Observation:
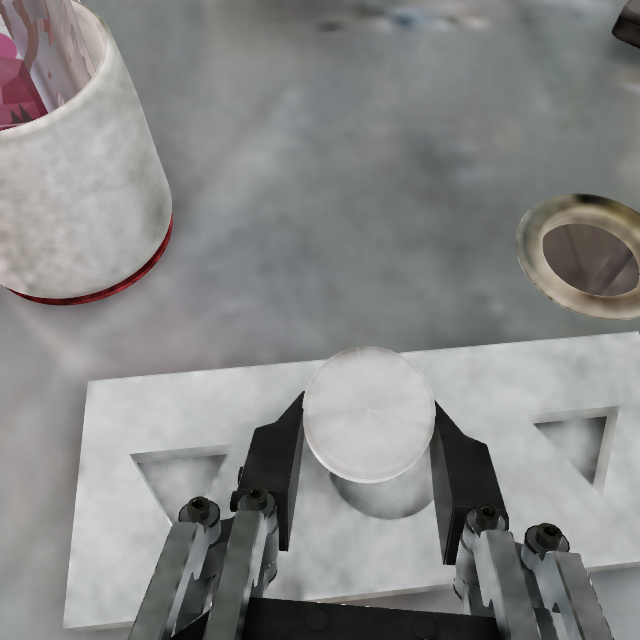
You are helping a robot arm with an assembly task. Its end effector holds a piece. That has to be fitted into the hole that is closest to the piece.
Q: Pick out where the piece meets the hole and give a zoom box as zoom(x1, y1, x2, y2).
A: zoom(210, 290, 490, 570)
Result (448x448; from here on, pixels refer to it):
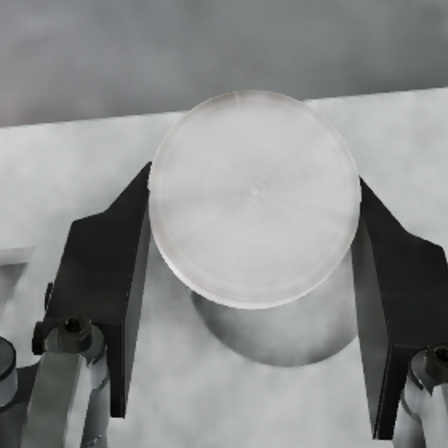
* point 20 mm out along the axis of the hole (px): (292, 239)
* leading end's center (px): (250, 204)
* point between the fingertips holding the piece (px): (251, 170)
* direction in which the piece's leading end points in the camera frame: [0.03, 0.30, 0.95]
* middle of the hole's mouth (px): (281, 268)

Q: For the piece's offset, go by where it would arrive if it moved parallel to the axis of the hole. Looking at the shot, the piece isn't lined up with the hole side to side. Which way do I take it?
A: Right
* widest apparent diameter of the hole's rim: 196 px
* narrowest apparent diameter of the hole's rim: 183 px
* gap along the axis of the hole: 21 mm
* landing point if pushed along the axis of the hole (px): (242, 237)
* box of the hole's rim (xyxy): [186, 179, 377, 366]

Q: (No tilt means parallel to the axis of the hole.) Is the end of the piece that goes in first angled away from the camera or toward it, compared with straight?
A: away
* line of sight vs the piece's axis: 8°

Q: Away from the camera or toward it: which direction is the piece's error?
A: Away from the camera.
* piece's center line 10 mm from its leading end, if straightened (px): (254, 186)
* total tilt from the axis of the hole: 13°
